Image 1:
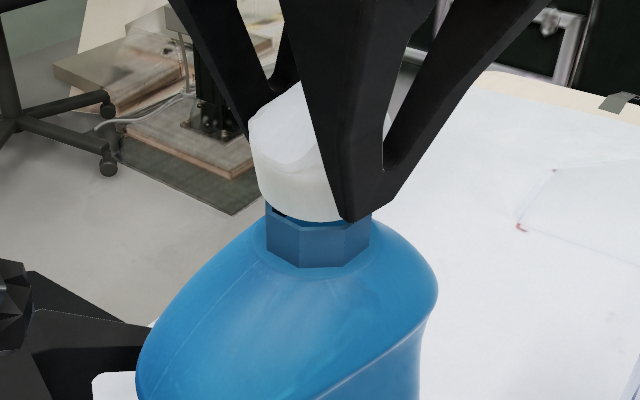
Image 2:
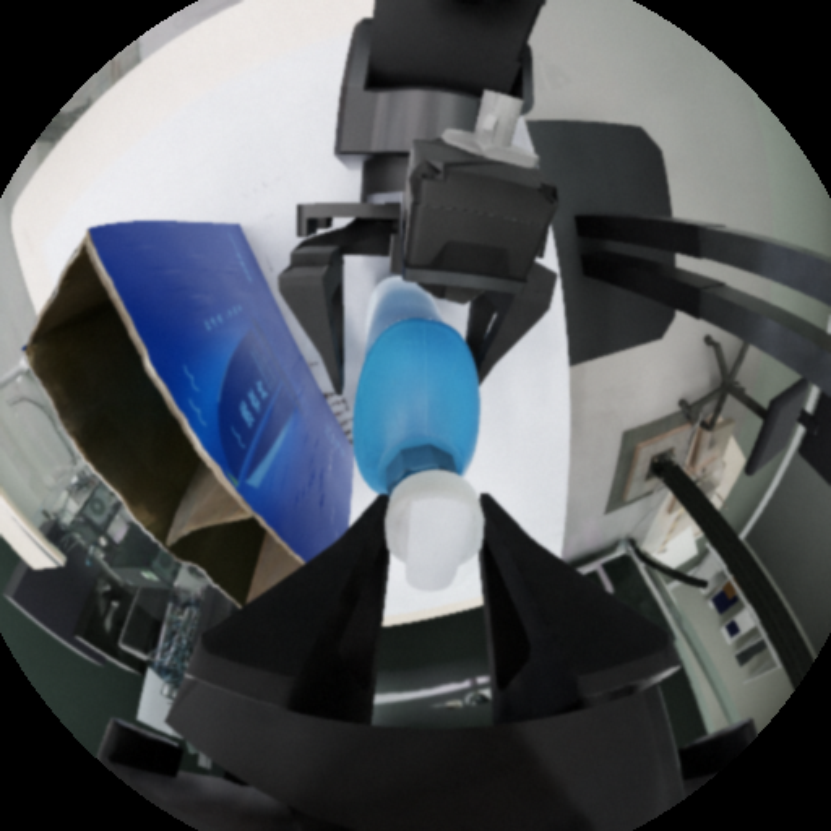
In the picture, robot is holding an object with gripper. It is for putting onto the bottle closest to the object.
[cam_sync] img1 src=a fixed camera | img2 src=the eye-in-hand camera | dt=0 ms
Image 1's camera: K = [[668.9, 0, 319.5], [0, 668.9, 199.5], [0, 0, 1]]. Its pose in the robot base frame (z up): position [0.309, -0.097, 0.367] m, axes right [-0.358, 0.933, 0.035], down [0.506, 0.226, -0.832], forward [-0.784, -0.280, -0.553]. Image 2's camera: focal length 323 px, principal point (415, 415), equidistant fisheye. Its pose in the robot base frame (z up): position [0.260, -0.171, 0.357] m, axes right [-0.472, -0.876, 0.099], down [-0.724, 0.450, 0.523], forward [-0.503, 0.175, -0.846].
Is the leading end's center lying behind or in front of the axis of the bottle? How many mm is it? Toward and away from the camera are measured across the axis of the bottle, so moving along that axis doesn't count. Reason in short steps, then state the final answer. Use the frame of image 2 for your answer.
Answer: Image 2: leading end at (434, 509), bottle at (424, 492)
Image 1: leading end at (323, 171), bottle at (317, 199)
Let g be the gap along the axis, d the offset away from image 2's camera, and s the offset to the right in image 2
s ≈ 2.1 mm
In image 2 it looks 6.5 mm out along the axis: 0.72 g + 0.7 d - 0.01 s = 6.5
In image 1 it looks 1.1 mm across the axis (right is positive): 0.64 d - 0.77 s = 1.1
Solving: g = 4.9 mm, d = 4.2 mm
=> Behind, 4.2 mm
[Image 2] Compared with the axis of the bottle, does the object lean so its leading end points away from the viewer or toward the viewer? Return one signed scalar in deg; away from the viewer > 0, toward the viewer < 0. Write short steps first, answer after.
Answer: If it were straight, the object would be seen about 49° from end-on
It's seen about 35° from end-on
Its tail end leans 49 - 35 = 14° toward the viewer, so its leading end points away from the viewer
=> 14
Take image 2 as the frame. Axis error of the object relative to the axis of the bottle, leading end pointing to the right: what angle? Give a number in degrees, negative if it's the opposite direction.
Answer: 6
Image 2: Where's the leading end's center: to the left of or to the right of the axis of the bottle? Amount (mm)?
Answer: Right, 2.1 mm
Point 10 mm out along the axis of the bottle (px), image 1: (319, 163)
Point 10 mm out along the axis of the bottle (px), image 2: (428, 514)
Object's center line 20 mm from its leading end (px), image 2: (434, 547)
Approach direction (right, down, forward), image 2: [-0.10, -0.52, 0.85]
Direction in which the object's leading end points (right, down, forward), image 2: [0.04, -0.31, 0.95]
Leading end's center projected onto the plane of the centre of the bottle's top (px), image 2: (432, 499)
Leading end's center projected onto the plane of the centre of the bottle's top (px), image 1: (322, 189)
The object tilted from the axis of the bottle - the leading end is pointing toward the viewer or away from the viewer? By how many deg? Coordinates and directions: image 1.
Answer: Away, 15 deg
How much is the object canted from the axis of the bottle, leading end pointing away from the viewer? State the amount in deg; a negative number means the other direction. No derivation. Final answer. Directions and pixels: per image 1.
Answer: 15
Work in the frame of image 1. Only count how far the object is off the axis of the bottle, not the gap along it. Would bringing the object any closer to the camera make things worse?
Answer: No
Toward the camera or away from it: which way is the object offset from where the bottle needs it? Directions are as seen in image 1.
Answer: Away
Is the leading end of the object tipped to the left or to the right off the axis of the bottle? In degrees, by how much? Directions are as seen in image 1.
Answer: Right, 5 deg
